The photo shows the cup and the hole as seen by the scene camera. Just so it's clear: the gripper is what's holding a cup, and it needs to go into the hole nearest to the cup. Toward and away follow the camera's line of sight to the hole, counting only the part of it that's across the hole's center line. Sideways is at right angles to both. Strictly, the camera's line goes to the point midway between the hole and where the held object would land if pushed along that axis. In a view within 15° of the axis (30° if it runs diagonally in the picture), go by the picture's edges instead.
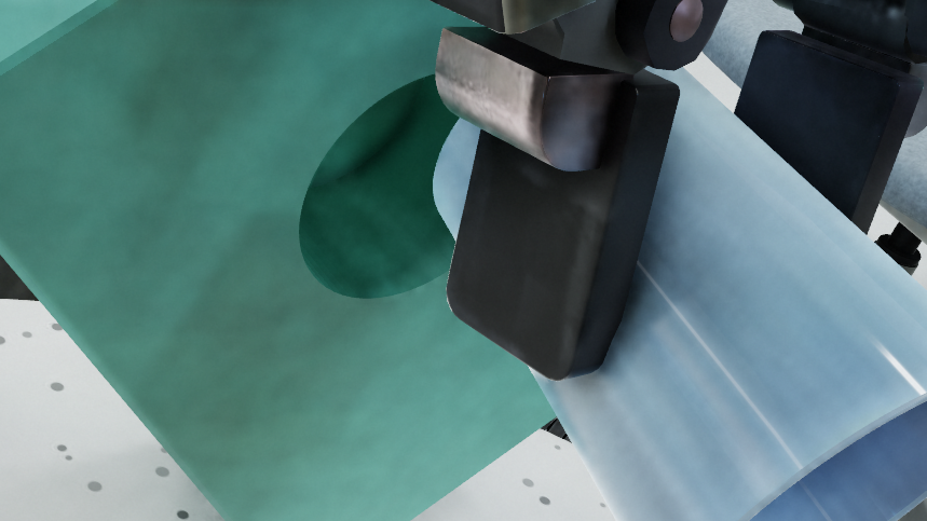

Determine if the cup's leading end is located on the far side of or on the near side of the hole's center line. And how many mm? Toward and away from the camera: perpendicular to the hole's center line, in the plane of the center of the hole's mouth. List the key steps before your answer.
Leading end at (547, 130), hole at (419, 190)
Gap along the axis ≈ 19.8 mm
Pushed straight in, it lands at (470, 60)
Its miss has a component of 54.5 px to the near side
Scale that way ≈ 4.24 px/mm
Offset = 54.5 / 4.24 = 12.9 mm
Answer: near side, 12.9 mm
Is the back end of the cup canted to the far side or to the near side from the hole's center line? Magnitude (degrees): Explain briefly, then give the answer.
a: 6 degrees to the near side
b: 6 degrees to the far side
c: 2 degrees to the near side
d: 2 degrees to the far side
If it were straight, the cup would be seen about 52° from end-on
It's seen about 58° from end-on
Its back end leans 58 - 52 = 6° to the far side, so its leading end points to the near side
Answer: b
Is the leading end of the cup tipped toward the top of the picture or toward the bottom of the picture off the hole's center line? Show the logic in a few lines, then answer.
Leading end at (547, 130)
50 mm back along its center line: (763, 402)
If it were straight, that would be at (793, 355)
The difference has a component of 52.8 px toward the bottom of the picture
At about 8.41 px/mm, that's 52.8 / 8.41 = 6.3 mm
Its back end leans asin(6.3 / 50) = 7° that way, so its leading end points toward the top of the picture
Answer: up
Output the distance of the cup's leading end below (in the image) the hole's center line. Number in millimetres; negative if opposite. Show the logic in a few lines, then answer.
Leading end at (547, 130), hole at (419, 190)
Gap along the axis ≈ 19.8 mm
Pushed straight in, it lands at (470, 60)
Its miss has a component of 127.4 px toward the top of the picture
Scale that way ≈ 6.51 px/mm
Offset = 127.4 / 6.51 = 19.6 mm
Answer: -19.6
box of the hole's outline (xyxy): [300, 70, 532, 298]
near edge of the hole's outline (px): (348, 126)
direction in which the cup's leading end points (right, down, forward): [-0.47, -0.73, 0.50]
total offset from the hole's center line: 23.4 mm
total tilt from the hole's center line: 9 degrees
